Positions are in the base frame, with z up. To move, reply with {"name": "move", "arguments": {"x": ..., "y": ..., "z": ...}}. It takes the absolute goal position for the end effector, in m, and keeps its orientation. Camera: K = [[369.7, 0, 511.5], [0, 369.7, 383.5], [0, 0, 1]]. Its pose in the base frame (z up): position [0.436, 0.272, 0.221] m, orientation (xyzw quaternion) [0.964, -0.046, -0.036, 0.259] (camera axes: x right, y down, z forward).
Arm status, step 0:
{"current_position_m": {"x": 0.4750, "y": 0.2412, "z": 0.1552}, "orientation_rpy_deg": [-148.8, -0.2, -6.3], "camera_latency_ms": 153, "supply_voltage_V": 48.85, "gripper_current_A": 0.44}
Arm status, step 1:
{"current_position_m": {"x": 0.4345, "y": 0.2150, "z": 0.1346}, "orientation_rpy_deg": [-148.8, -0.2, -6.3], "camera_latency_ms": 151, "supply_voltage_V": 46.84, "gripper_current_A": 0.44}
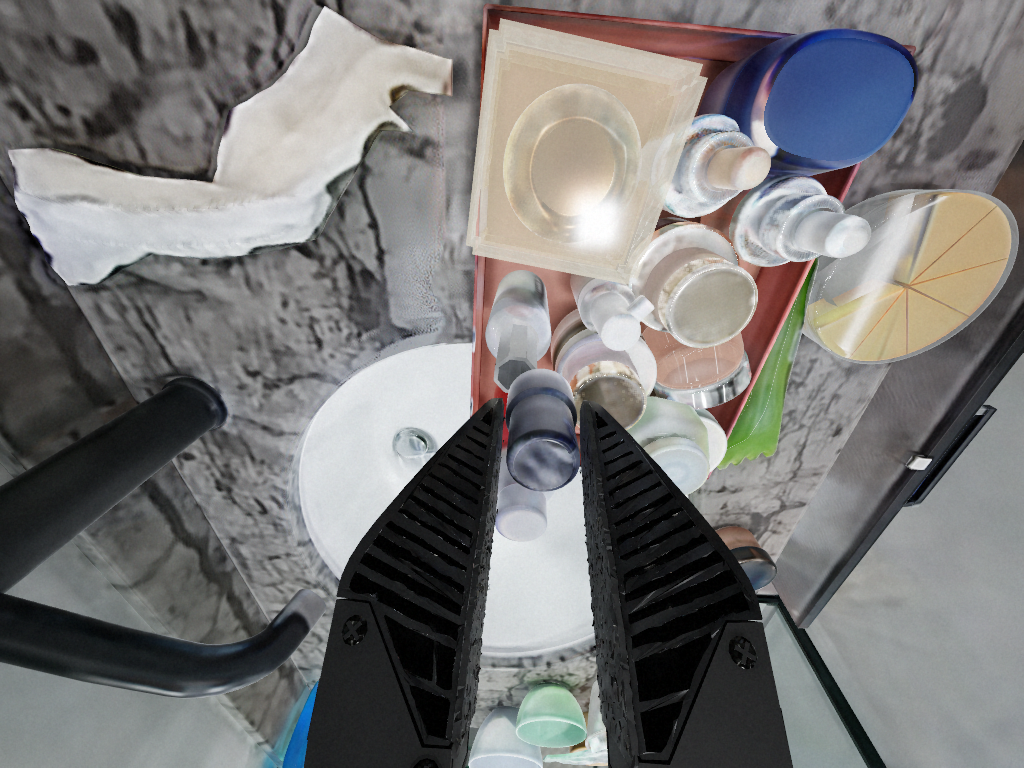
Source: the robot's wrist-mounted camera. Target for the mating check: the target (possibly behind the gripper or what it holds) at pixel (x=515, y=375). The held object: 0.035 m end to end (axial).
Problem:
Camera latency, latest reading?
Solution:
151 ms
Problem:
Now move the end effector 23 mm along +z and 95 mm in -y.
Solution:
{"name": "move", "arguments": {"x": 0.4345, "y": 0.1200, "z": 0.1576}}
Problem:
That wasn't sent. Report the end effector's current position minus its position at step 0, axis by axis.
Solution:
{"x": -0.0405, "y": -0.0262, "z": -0.0206}
